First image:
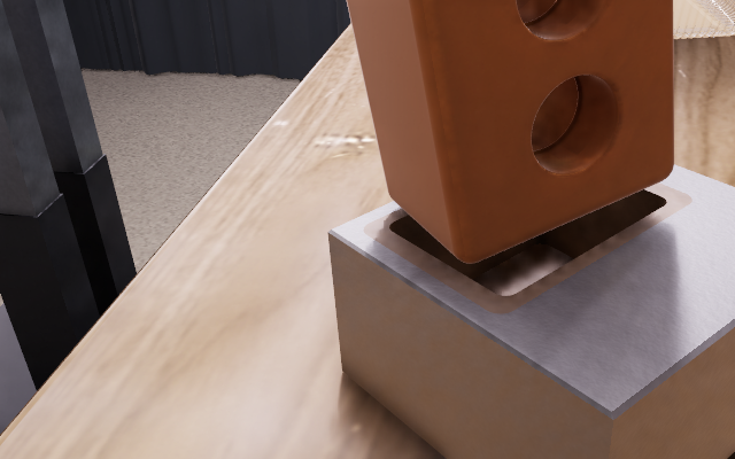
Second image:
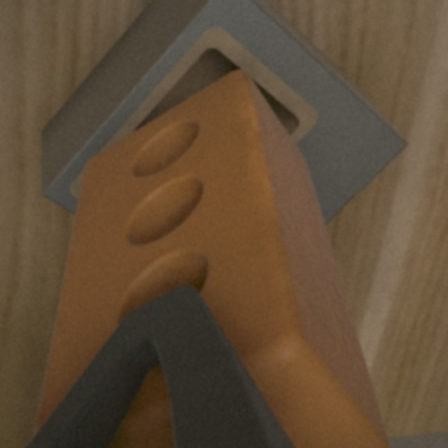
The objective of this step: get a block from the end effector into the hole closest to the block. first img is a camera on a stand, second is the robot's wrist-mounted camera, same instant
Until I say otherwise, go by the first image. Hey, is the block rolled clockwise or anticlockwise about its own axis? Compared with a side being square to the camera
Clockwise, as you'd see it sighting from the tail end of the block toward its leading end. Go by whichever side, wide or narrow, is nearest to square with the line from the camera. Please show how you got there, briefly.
Across its leading end, its midline runs from (426, 234) to (621, 152)
Square to the camera, that would run from (413, 205) to (646, 177)
So it's rolled about 30° anticlockwise
Answer: Anticlockwise
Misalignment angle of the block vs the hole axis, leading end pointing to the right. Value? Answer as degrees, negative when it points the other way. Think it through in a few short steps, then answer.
Leading end at (527, 191)
30 mm back along its center line: (513, 70)
If it were straight, that would be at (532, 67)
The difference has a component of 19.7 px to the left
At about 4.83 px/mm, that's 19.7 / 4.83 = 4.1 mm
Its tail end leans asin(4.1 / 30) = 8° that way, so its leading end points to the right
Answer: +8
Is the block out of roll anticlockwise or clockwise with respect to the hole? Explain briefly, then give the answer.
Across its leading end, its midline runs from (426, 234) to (621, 152)
Matched to the hole, that would run from (443, 245) to (600, 144)
So it's rolled about 14° clockwise
Answer: Clockwise
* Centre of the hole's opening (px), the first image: (528, 213)
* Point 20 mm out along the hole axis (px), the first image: (532, 135)
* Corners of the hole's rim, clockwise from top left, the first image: (383, 226), (546, 149), (672, 201), (505, 299)
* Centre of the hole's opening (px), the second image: (196, 153)
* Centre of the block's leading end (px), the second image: (197, 160)
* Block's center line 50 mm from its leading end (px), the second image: (202, 264)
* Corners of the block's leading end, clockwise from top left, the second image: (85, 159), (240, 64), (305, 161), (159, 244)
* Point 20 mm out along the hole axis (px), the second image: (207, 186)
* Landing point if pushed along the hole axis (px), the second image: (194, 151)
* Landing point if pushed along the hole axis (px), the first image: (526, 212)
